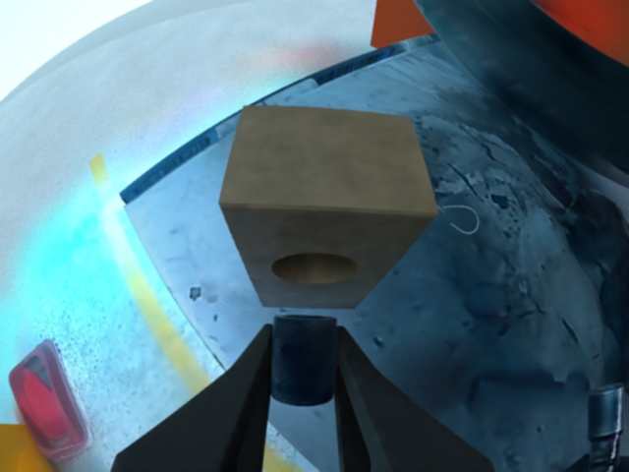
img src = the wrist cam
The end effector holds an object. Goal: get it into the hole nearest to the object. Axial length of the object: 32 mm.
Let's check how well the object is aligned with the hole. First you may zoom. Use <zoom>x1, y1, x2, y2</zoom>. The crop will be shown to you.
<zoom>230, 200, 470, 440</zoom>
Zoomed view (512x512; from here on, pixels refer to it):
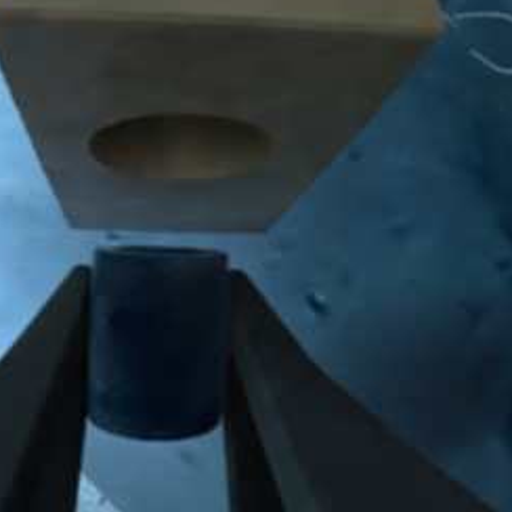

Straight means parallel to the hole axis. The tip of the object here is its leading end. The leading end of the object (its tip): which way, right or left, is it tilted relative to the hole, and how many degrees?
Right, 2°

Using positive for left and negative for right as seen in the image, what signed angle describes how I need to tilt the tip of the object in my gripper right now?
2°

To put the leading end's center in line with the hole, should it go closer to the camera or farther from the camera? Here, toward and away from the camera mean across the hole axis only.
closer

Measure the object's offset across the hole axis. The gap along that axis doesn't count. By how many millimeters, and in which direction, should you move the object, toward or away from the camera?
19.5 mm toward the camera

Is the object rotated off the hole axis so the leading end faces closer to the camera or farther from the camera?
closer
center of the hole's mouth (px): [182, 151]
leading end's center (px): [160, 250]
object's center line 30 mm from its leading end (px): [154, 410]
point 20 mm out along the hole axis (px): [182, 283]
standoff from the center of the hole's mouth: 11.5 mm
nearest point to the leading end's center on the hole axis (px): [182, 225]
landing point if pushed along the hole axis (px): [161, 188]
